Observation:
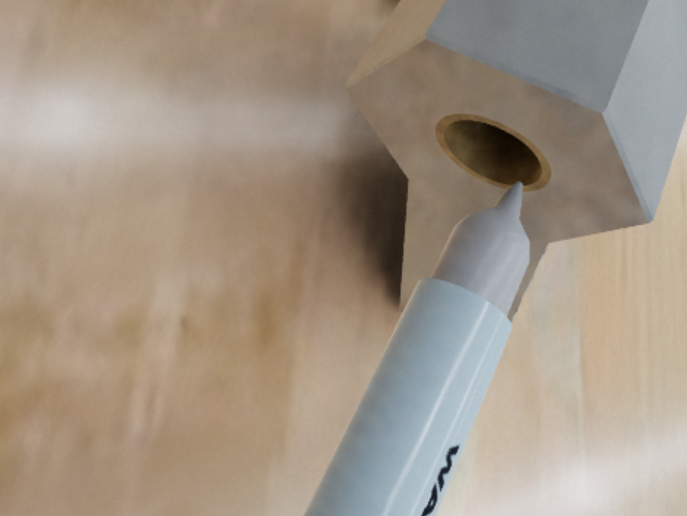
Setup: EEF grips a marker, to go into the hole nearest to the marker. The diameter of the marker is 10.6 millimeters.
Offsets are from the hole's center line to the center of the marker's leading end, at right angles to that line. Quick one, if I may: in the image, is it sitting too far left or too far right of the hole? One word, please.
right
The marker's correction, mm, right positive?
-4.2 mm
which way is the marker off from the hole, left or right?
right
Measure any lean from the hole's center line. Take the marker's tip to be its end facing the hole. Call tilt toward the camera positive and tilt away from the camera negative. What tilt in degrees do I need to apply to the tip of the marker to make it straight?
-2°
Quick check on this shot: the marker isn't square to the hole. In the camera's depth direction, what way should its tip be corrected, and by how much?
Away from the camera, 2°
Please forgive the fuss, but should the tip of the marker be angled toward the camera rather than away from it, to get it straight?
No
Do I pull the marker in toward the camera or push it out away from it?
Push it out away from the camera, 2.2 mm.
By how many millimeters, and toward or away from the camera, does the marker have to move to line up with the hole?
2.2 mm away from the camera.
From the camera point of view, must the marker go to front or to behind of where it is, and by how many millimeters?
To behind, 2.2 mm
